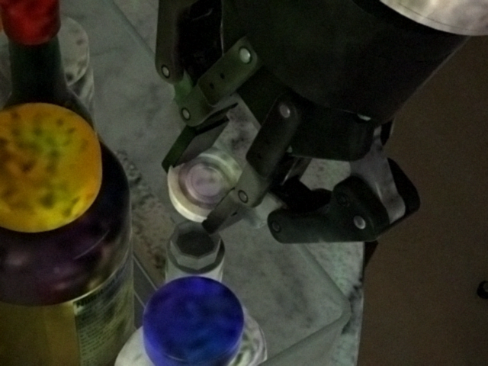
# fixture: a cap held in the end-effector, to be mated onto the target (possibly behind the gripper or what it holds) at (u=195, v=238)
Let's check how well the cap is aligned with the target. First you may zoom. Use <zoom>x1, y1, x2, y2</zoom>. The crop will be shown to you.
<zoom>110, 130, 260, 280</zoom>
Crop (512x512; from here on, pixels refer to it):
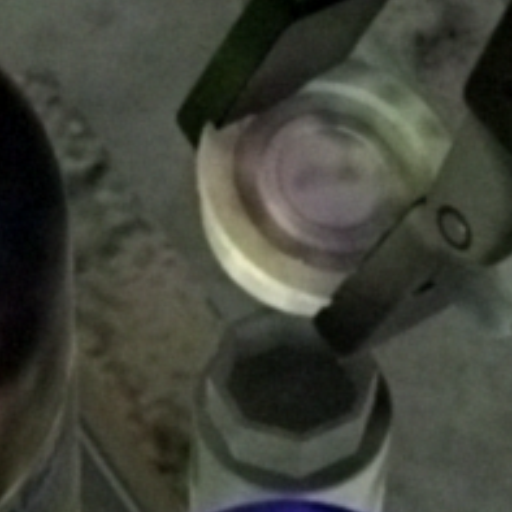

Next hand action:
Tilt the cap's rear end 14 deg left and 10 deg away from the camera, pivoting on its lower end. Shift the cap 1 mm towards the camera. Then push it straight on.

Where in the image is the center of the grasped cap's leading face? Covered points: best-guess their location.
(306,216)

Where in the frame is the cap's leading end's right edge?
(411,235)

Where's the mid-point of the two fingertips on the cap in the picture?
(309,211)

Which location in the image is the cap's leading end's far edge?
(318,120)

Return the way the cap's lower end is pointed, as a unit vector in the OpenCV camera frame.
[-0.31, 0.41, 0.86]

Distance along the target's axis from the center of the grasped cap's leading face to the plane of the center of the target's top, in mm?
36 mm

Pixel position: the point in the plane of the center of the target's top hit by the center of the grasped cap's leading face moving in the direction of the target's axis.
(295,363)
